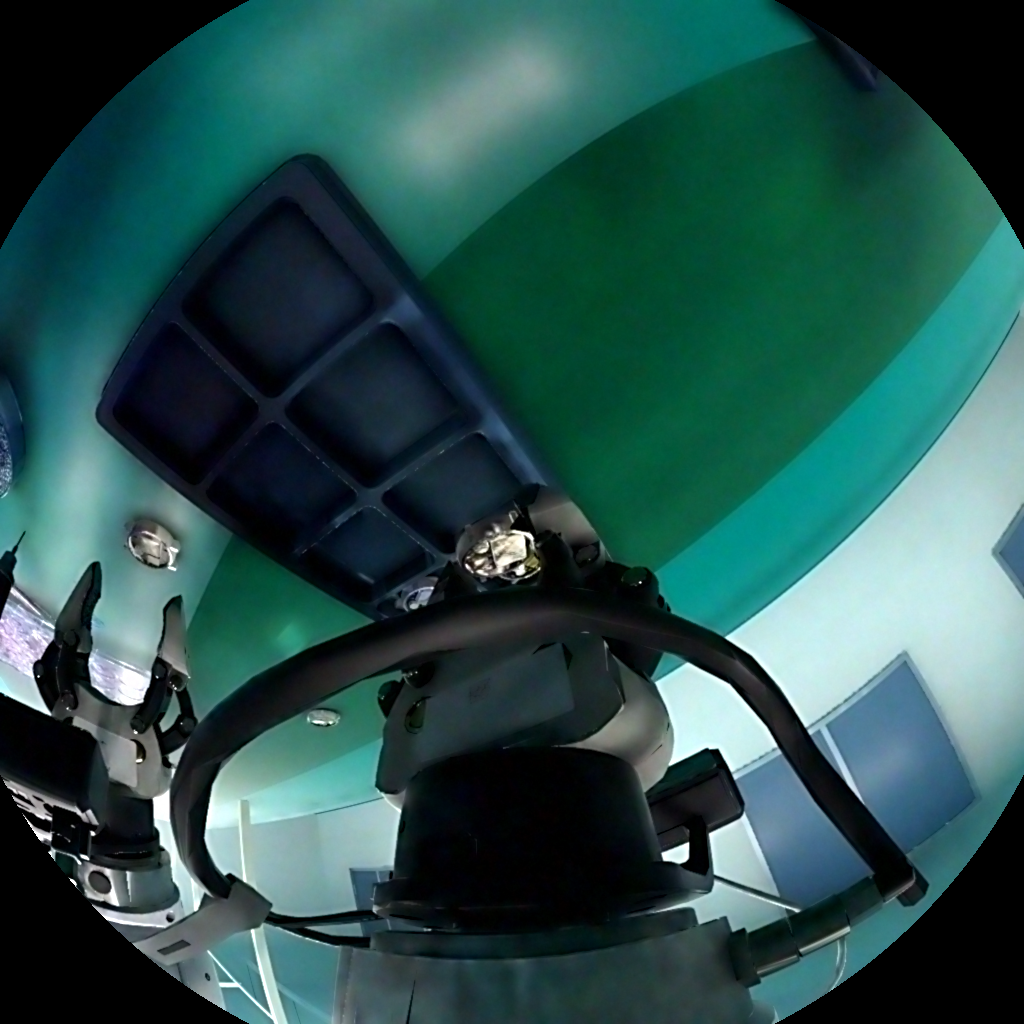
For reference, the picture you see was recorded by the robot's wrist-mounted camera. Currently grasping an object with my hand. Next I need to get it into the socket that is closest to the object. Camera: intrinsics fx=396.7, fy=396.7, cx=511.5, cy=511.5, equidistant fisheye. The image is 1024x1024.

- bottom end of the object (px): (493, 538)
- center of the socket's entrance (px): (460, 500)
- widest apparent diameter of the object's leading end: 77 px
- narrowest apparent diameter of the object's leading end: 43 px
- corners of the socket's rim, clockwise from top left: (376, 497), (478, 427), (536, 502), (447, 556)
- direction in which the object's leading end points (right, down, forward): [-0.31, -0.74, 0.60]
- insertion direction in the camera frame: [-0.25, -0.66, 0.71]
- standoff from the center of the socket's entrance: 33.8 mm
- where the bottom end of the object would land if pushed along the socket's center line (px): (479, 493)

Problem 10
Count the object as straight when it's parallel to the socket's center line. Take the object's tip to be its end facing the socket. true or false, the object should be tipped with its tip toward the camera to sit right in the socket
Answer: false

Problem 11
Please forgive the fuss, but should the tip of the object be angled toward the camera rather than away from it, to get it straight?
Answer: No

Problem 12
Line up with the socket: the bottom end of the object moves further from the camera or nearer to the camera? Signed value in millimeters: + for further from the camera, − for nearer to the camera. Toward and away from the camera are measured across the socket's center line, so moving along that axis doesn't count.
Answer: 1.0

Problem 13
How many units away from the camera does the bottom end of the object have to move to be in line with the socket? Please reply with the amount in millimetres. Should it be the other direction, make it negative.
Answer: 1.0

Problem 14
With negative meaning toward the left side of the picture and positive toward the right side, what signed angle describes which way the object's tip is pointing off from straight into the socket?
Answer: -2.5°

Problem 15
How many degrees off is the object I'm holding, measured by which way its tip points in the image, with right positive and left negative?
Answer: -2.5°
